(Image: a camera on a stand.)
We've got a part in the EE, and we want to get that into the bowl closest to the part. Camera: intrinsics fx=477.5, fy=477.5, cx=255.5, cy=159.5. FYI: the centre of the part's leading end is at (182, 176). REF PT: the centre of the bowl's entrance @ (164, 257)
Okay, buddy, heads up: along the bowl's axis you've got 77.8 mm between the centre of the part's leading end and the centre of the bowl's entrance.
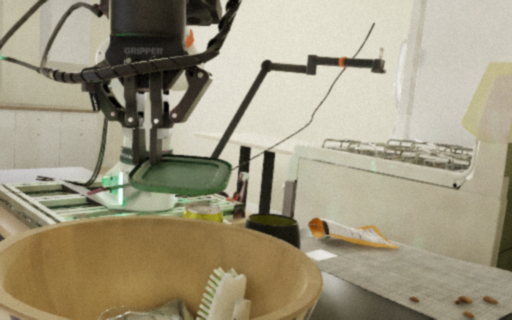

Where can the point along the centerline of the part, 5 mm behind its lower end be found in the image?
(182, 171)
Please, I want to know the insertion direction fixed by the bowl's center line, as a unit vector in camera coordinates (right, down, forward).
[-0.09, 0.99, 0.13]
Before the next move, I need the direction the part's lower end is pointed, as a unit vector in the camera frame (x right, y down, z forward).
[-0.06, 0.95, 0.31]
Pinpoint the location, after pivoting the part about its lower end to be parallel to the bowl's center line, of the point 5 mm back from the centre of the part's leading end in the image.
(182, 171)
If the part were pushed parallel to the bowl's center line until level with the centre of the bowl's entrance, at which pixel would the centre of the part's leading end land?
(176, 251)
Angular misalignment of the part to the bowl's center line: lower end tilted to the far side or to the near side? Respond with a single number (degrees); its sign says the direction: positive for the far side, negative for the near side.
10.3
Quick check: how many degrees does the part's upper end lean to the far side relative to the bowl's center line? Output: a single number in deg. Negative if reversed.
-10.3
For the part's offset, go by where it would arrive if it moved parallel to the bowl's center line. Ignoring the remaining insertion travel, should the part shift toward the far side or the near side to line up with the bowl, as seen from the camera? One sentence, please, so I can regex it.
It should shift toward the near side.
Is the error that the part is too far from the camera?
Yes
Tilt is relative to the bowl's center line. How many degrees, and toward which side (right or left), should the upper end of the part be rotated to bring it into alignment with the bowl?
3.1° to the right
